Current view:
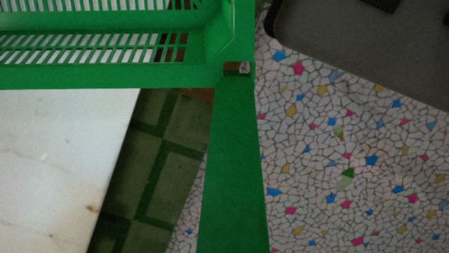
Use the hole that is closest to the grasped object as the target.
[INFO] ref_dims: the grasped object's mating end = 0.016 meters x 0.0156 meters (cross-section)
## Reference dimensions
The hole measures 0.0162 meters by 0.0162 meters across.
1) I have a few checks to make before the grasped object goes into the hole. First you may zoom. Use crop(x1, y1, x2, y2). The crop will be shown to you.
crop(180, 30, 290, 140)
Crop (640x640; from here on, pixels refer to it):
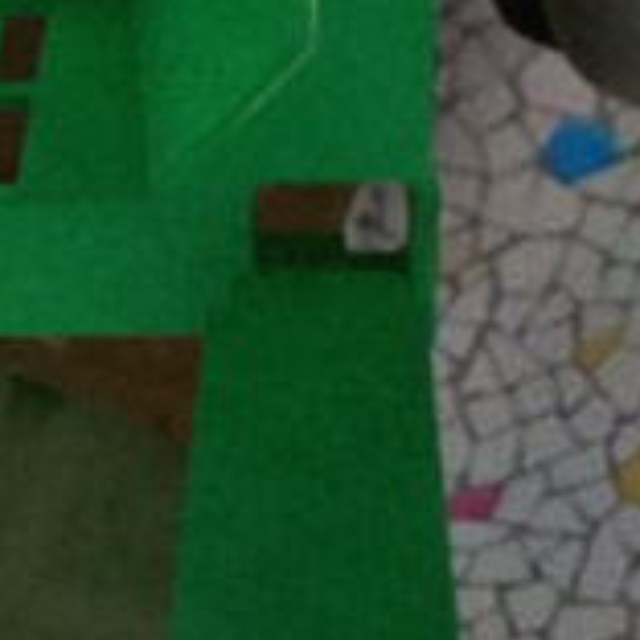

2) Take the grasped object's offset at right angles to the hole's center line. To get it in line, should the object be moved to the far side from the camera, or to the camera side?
To the camera side, 4 mm.

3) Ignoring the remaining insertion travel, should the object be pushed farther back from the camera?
No.

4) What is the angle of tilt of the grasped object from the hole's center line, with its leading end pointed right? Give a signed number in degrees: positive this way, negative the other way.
1

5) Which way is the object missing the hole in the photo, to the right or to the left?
It's missing it to the left.

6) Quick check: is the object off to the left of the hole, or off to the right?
It's off to the left.

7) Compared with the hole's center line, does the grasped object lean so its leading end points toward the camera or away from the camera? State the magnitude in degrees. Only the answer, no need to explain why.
0 deg

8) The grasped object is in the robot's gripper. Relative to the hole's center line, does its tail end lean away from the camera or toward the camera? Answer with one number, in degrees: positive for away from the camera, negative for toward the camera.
0

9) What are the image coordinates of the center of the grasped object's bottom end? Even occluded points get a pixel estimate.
(320, 351)

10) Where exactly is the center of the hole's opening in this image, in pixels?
(337, 264)

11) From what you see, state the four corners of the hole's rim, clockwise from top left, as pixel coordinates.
(251, 183), (424, 181), (421, 342), (253, 344)

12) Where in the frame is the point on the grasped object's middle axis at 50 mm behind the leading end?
(319, 613)

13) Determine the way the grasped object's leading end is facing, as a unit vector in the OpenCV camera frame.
[0.02, -0.46, 0.89]

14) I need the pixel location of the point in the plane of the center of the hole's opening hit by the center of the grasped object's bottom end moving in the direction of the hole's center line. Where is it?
(318, 308)
